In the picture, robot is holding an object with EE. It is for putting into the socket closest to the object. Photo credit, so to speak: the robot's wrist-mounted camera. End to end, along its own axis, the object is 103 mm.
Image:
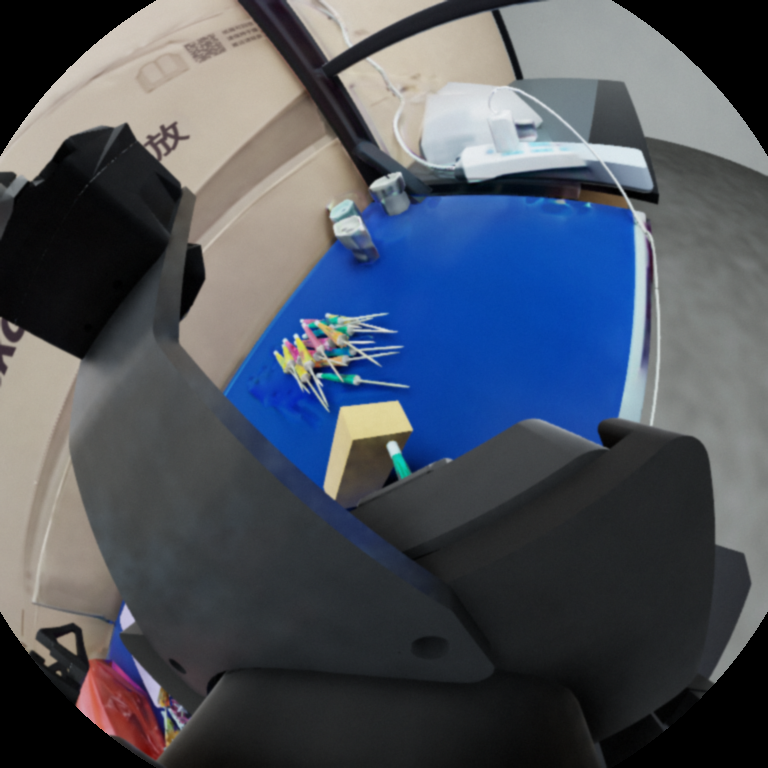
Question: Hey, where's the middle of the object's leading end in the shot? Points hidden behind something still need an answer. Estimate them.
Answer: (390, 442)
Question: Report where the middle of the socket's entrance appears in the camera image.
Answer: (391, 444)
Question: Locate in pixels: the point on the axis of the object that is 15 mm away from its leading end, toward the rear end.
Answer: (401, 468)
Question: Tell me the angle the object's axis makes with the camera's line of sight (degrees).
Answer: 59°
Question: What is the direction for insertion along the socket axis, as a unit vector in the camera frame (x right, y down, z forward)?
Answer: [-0.35, -0.70, 0.62]
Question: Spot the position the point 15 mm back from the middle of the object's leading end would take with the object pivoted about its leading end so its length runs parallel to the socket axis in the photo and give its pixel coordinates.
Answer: (402, 468)
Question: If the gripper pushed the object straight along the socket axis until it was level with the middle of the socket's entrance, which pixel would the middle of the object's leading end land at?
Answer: (389, 439)
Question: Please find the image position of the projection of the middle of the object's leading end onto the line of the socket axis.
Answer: (392, 447)
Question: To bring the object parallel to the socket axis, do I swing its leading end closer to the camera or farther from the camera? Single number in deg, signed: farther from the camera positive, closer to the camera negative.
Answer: -3
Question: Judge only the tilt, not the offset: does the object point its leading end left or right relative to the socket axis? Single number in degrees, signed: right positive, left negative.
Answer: 1
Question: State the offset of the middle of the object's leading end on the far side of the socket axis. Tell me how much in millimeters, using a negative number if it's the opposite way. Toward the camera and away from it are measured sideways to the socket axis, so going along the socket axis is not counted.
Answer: -4.9
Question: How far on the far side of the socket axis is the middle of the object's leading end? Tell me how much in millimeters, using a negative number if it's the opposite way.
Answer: -4.9
